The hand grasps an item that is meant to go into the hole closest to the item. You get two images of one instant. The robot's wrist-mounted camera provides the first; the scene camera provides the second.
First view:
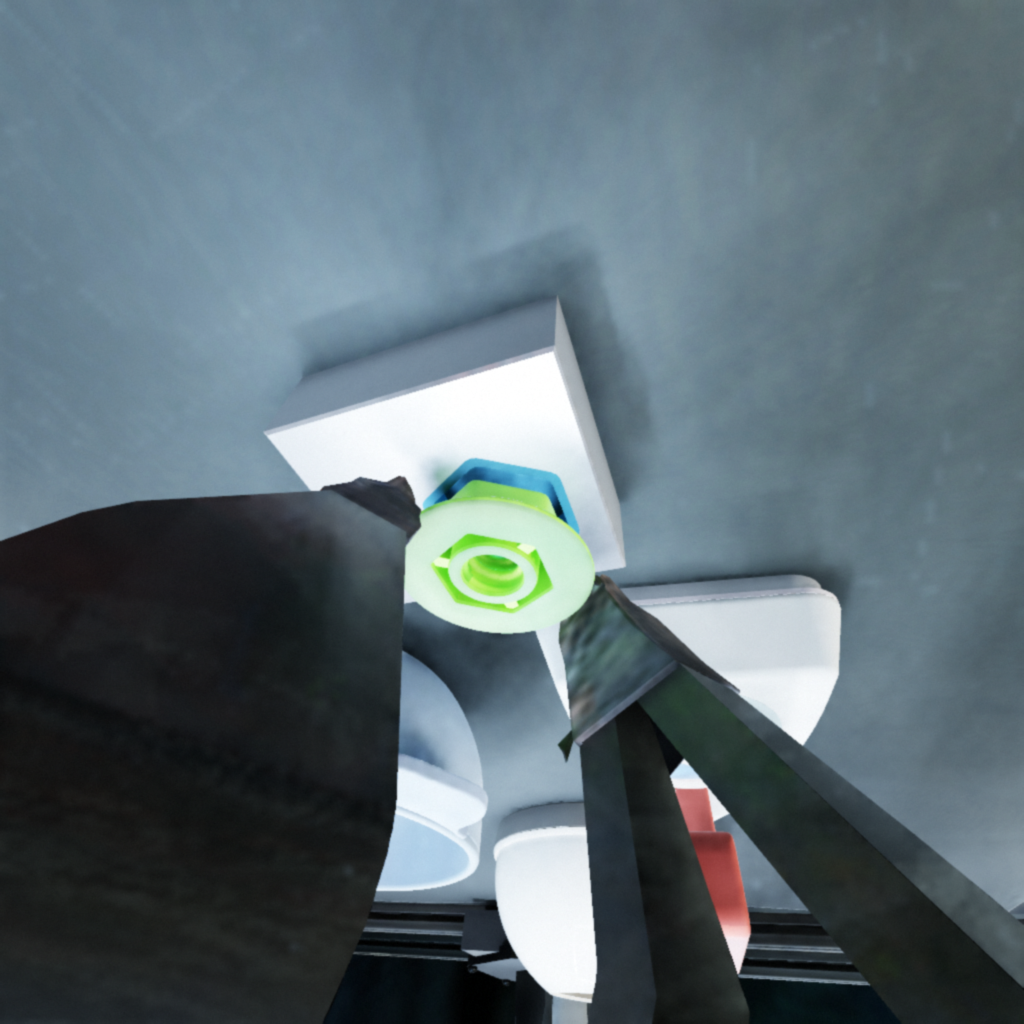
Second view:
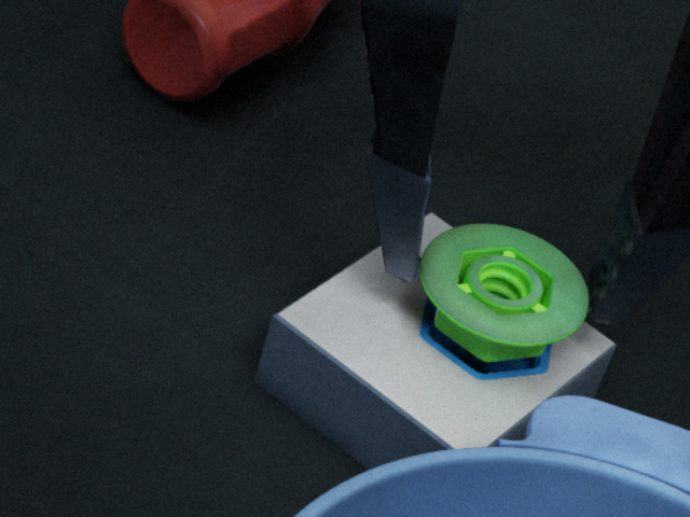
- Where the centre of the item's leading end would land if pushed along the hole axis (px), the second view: [487, 330]
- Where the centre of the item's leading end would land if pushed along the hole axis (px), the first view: [501, 519]
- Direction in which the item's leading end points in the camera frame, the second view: [-0.21, 0.73, 0.65]
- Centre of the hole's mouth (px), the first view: [501, 519]
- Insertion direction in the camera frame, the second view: [-0.23, 0.73, 0.65]
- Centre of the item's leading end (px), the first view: [499, 530]
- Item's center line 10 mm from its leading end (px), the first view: [493, 568]
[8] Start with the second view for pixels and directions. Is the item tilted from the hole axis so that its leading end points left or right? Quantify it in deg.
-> Right, 1.0°
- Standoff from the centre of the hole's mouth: 2.9 mm
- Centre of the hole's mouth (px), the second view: [487, 329]
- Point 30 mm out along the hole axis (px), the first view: [483, 649]
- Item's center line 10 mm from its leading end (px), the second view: [503, 287]
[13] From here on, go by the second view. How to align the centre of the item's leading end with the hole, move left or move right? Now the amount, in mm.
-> Left, 0.1 mm
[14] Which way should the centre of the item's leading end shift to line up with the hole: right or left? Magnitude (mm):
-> Left, 0.1 mm
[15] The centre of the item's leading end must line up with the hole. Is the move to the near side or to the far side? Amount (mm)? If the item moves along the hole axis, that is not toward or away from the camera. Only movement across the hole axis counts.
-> Far side, 0.2 mm
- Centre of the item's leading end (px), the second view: [491, 320]
